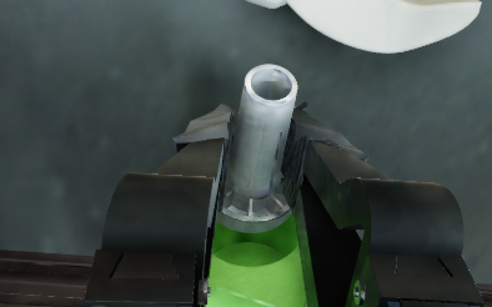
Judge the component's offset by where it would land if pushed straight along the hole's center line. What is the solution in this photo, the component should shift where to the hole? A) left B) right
B
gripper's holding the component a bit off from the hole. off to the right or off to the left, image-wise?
to the left
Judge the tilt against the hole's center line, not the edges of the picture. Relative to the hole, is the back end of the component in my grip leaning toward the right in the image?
Yes
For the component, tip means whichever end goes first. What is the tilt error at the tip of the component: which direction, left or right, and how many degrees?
Left, 5°
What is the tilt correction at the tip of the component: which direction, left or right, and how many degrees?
Right, 5°
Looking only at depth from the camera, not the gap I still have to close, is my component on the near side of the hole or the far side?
It's on the far side.
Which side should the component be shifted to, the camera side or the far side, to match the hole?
The camera side, 10 mm.
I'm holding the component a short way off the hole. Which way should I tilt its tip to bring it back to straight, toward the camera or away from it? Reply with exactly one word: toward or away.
toward
